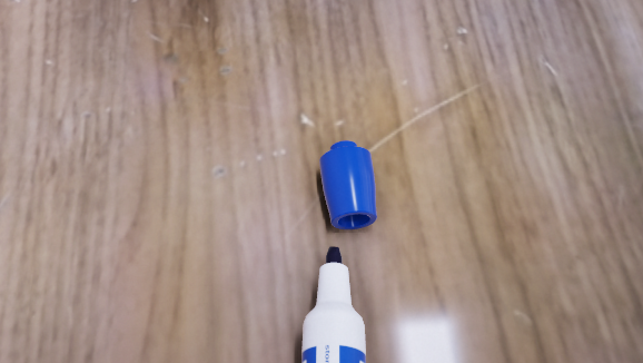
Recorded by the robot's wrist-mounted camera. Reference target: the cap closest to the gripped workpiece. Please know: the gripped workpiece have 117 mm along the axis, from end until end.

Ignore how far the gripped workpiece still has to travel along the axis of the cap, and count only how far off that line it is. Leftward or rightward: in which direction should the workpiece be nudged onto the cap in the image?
Rightward
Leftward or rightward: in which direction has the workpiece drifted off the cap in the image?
Leftward
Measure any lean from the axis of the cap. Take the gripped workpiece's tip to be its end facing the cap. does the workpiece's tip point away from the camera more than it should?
yes
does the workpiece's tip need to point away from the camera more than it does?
no
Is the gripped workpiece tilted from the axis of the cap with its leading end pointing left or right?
Right
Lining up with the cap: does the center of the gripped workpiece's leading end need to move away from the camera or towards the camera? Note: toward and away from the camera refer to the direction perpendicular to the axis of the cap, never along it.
Away
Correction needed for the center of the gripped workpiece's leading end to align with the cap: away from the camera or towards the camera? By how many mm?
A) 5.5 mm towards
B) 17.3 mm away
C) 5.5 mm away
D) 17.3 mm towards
C
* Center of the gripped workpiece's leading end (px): (332, 244)
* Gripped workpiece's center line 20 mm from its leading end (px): (332, 303)
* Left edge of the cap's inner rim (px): (338, 223)
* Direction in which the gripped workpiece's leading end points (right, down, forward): [0.05, -0.81, 0.59]
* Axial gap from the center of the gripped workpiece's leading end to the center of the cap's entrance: 9.4 mm
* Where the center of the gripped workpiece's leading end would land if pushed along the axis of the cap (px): (328, 217)
